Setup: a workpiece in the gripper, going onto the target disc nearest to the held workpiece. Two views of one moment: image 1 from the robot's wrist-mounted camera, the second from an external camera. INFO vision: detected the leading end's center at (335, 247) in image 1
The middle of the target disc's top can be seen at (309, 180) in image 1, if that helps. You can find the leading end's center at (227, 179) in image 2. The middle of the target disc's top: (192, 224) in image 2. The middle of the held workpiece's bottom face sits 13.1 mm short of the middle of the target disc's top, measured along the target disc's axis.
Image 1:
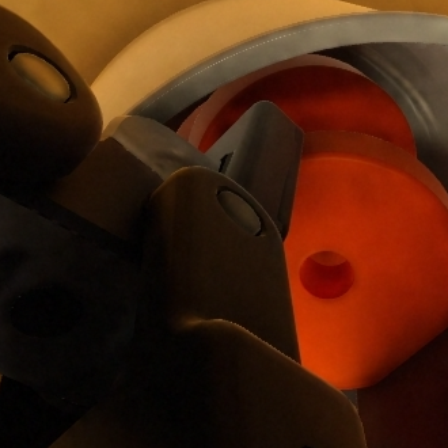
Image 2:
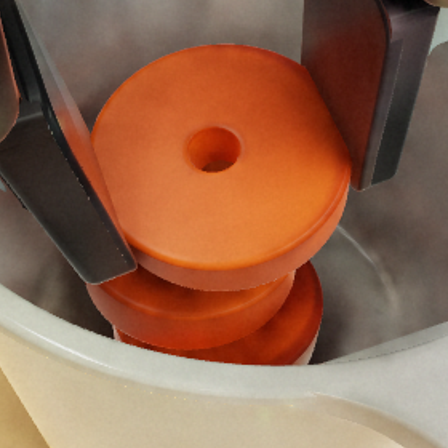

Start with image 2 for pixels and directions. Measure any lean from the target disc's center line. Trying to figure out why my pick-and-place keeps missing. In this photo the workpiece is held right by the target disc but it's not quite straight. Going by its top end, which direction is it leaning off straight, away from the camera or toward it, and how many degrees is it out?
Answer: Toward the camera, 17°
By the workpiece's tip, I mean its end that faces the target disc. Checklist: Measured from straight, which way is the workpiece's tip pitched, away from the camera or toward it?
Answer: The tip is pitched 17° away from the camera.
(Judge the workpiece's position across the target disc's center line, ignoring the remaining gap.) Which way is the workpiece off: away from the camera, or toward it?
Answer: toward
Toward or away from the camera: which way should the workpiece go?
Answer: Away from the camera
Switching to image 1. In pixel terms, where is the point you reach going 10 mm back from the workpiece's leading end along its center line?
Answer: (334, 281)
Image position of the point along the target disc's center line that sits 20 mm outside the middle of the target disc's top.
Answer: (347, 232)
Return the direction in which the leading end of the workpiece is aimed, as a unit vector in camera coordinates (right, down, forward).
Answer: [0.02, -0.40, 0.91]
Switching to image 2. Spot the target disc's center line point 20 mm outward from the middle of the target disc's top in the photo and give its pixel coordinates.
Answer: (193, 134)
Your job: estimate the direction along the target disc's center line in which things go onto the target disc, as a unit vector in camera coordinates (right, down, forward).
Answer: [-0.16, 0.65, 0.74]
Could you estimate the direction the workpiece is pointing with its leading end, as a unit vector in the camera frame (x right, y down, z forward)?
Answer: [-0.06, 0.41, 0.91]
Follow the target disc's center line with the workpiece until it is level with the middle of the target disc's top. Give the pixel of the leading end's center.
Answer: (224, 234)
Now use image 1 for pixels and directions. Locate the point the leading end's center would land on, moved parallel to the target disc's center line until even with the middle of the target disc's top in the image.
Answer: (312, 212)
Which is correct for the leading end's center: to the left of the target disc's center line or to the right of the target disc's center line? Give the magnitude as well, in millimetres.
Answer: 0.4 mm right
